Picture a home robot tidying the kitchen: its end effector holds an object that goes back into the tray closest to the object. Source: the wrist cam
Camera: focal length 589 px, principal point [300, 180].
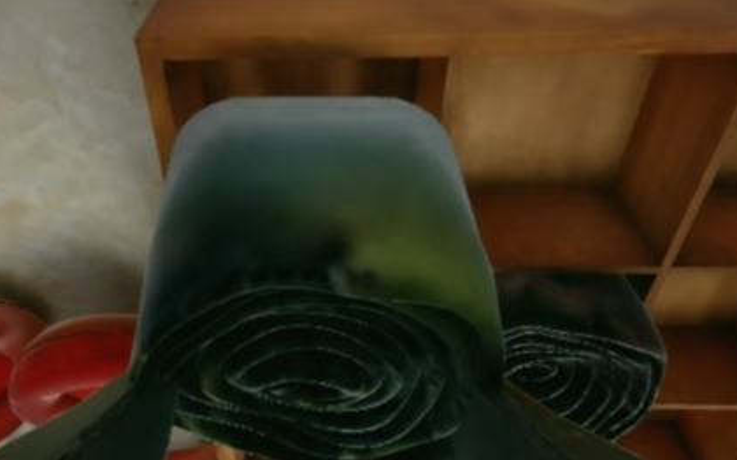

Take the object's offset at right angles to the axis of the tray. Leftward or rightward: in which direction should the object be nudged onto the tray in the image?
Leftward
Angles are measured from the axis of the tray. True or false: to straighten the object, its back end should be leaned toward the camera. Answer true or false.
true
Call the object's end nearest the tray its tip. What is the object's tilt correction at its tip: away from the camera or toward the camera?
The tip needs 5° away from the camera.
